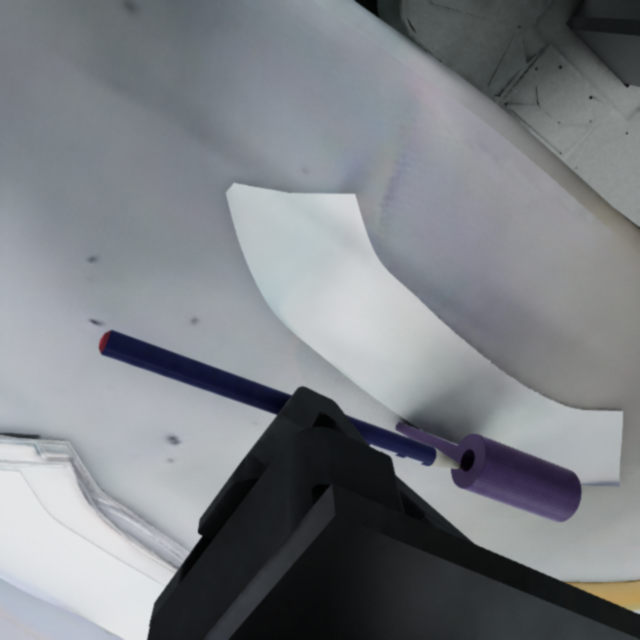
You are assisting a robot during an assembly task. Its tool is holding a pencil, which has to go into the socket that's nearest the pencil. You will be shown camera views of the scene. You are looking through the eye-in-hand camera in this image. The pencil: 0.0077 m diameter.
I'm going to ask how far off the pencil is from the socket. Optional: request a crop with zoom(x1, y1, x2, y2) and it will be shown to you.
zoom(370, 400, 490, 520)
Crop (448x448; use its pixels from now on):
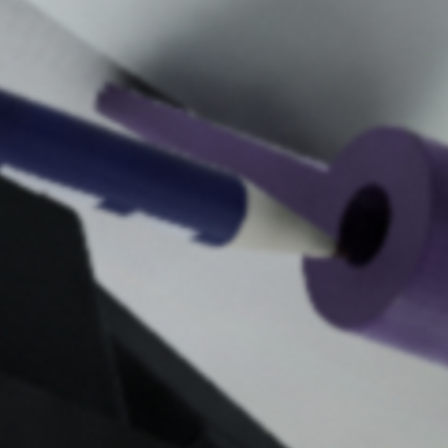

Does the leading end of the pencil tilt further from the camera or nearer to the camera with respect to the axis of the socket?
further

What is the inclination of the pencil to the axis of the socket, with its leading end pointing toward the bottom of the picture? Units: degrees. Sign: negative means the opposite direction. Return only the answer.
0
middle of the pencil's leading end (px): (350, 254)
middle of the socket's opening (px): (364, 225)
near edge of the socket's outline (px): (387, 233)
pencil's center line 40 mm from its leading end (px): (45, 147)
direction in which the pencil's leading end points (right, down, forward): [0.83, 0.36, 0.42]
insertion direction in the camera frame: [0.89, 0.37, 0.26]

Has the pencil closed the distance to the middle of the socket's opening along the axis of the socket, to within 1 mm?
yes
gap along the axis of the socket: 0.5 mm
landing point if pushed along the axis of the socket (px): (353, 256)
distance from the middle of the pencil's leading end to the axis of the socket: 3.3 mm
